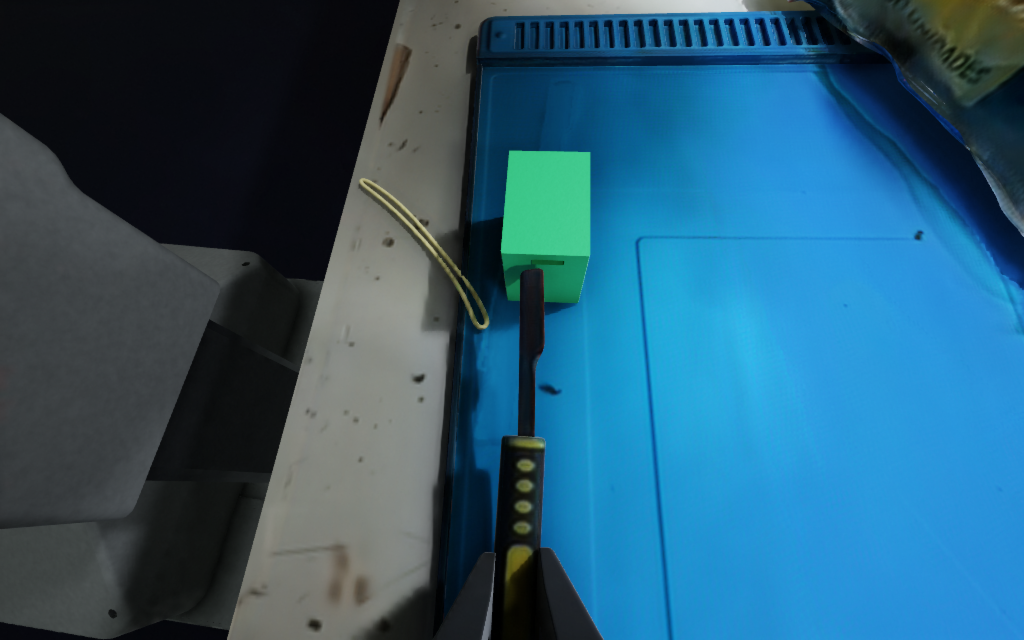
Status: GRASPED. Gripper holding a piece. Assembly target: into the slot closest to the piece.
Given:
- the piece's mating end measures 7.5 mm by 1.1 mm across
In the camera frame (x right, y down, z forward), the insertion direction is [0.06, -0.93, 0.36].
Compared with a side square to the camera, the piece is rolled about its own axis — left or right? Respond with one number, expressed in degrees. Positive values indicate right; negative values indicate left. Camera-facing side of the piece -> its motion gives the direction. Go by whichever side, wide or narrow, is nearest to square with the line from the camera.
1
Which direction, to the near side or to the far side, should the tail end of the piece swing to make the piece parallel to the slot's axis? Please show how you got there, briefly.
If it were straight, the piece would be seen about 62° from end-on
It's seen about 70° from end-on
Its tail end leans 70 - 62 = 8° to the far side, so its leading end points to the near side
Final answer: Near side
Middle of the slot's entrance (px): x=547, y=262
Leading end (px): x=532, y=268
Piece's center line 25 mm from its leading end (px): x=528, y=359
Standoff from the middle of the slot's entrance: 2.3 mm
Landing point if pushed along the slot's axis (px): x=533, y=260
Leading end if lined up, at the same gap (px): x=547, y=269
